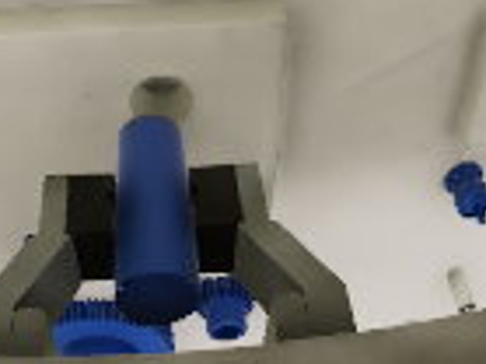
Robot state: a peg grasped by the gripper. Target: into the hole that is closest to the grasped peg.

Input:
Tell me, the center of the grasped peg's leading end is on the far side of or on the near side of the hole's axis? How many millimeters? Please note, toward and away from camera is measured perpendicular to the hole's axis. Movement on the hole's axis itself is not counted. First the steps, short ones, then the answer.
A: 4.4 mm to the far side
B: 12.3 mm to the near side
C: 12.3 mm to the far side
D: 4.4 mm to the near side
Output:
Leading end at (150, 140), hole at (161, 101)
Gap along the axis ≈ 19.3 mm
Pushed straight in, it lands at (149, 89)
Its miss has a component of 12.9 px to the near side
Scale that way ≈ 2.93 px/mm
Offset = 12.9 / 2.93 = 4.4 mm
So: D
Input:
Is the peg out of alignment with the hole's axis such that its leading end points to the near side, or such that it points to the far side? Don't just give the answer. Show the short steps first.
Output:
Leading end at (150, 140)
30 mm back along its center line: (154, 229)
If it were straight, that would be at (152, 239)
The difference has a component of 9.3 px to the near side
At about 3.0 px/mm, that's 9.3 / 3.0 = 3.1 mm
Its tail end leans asin(3.1 / 30) = 6° that way, so its leading end points to the far side
So: Far side
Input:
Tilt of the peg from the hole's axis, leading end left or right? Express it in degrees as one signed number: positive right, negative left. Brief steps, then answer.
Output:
Leading end at (150, 140)
30 mm back along its center line: (154, 229)
If it were straight, that would be at (152, 239)
The difference has a component of 3.1 px right
At about 4.89 px/mm, that's 3.1 / 4.89 = 0.6 mm
Its tail end leans asin(0.6 / 30) = 1° that way, so its leading end points left
So: -1
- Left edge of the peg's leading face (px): (116, 141)
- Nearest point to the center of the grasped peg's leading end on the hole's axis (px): (163, 153)
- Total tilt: 6°
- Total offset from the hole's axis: 5.4 mm
